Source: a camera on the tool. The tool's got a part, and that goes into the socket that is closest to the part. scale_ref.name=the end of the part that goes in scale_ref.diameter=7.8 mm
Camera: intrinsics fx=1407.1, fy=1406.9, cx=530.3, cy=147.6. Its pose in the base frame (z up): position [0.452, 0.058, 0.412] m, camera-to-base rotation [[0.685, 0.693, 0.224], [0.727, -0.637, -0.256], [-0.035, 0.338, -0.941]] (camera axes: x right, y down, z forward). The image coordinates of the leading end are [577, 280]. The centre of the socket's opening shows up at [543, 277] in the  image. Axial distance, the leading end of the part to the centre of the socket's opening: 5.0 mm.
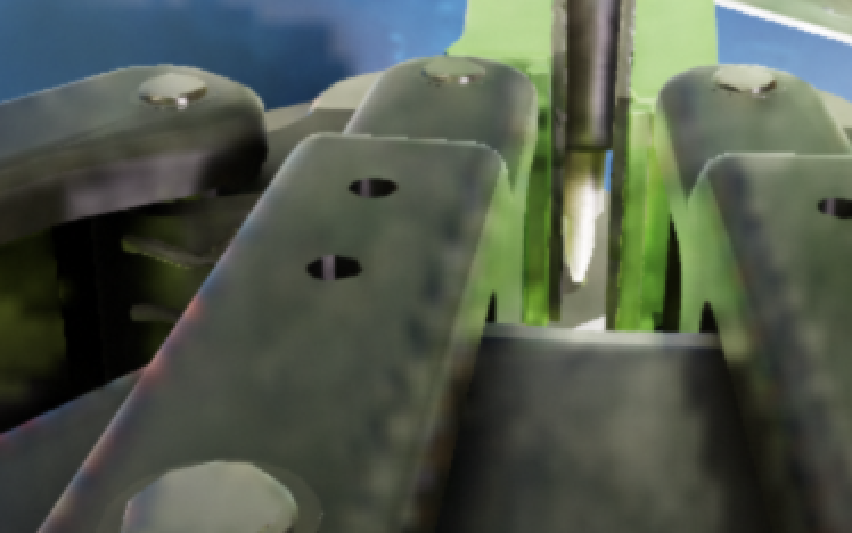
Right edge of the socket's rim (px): [586, 279]
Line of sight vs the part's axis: 72°
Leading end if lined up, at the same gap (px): [545, 236]
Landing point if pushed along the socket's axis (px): [575, 324]
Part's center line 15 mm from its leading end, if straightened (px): [584, 141]
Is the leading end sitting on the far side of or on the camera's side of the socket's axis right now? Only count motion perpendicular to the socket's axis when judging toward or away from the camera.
Camera's side
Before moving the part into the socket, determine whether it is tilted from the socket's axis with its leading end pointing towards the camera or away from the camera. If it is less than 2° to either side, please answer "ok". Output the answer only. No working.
Towards
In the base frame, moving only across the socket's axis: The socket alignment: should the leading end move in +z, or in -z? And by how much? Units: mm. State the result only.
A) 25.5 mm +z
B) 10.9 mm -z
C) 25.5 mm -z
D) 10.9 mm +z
B
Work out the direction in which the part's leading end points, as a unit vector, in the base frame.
[0.70, -0.71, 0.12]
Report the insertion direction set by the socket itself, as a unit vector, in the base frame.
[0.70, -0.71, 0.00]
